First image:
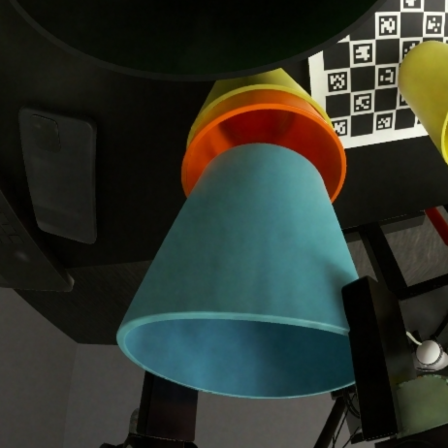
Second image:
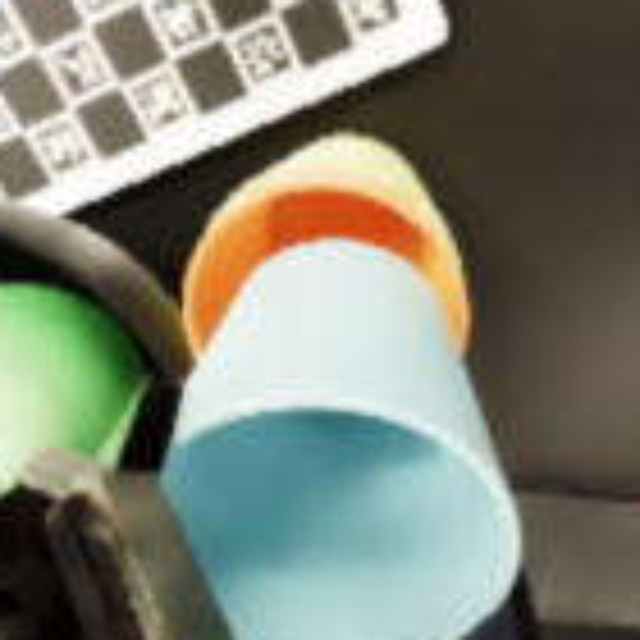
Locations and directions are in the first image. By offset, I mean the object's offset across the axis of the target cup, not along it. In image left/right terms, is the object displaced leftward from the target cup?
Yes

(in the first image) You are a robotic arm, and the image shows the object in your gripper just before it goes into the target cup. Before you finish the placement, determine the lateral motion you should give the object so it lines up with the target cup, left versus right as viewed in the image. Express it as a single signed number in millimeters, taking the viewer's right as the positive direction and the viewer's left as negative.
+2.8 mm

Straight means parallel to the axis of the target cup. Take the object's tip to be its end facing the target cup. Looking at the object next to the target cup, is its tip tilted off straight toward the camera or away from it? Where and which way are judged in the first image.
Its tip is tilted off away from the camera.

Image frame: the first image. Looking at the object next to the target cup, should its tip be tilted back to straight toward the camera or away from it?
Its tip should be tilted back toward the camera.

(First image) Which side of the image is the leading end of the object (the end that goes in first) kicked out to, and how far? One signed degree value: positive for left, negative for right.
-8°

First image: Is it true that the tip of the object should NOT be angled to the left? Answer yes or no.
no

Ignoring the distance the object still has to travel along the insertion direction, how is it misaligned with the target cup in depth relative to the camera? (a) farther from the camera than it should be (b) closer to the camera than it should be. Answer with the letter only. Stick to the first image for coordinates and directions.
a

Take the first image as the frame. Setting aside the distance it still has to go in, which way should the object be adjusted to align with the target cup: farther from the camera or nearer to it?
Nearer
